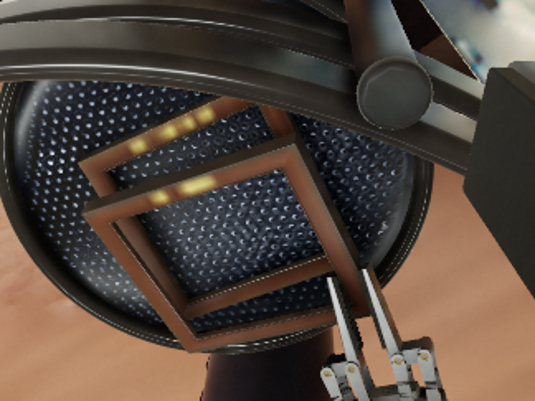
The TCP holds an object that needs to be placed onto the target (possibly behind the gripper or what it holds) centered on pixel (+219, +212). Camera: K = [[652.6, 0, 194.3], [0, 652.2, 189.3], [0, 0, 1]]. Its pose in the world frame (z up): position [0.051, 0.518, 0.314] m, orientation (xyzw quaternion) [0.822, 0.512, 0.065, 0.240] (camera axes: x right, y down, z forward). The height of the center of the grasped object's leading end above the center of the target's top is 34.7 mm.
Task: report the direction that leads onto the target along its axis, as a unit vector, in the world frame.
[0.00, 0.00, -1.00]

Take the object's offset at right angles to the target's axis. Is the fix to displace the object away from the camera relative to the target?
No

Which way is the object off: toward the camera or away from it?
Away from the camera, 13 mm.

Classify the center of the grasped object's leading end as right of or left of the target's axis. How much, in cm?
1.9 cm right

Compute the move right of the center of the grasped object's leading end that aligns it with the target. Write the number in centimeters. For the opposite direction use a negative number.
-1.9

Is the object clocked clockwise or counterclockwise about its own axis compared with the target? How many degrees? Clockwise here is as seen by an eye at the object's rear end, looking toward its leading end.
2° clockwise

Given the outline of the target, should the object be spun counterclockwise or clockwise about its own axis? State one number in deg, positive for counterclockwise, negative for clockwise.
2

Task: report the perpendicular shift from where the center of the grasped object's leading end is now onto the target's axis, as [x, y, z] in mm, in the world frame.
[-22.0, -7.5, 0.0]

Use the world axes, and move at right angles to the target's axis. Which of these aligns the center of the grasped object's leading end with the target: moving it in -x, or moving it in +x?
-x

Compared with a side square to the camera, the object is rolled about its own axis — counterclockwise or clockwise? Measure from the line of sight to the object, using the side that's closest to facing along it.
Counterclockwise

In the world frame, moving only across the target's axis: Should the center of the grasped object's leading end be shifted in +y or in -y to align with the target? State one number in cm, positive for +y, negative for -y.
-0.8

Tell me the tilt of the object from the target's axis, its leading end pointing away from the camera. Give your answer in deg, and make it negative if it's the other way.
-11

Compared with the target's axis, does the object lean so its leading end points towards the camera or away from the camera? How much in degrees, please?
11° towards
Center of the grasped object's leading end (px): (235, 252)
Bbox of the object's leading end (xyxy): [85, 131, 379, 341]
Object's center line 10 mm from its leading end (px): (234, 261)
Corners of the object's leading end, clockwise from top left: (85, 202), (296, 131), (379, 301), (191, 341)
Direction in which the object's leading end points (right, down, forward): [0.14, -0.62, 0.77]
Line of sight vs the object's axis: 44°
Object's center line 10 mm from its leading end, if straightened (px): (234, 259)
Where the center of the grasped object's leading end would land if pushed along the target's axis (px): (238, 230)
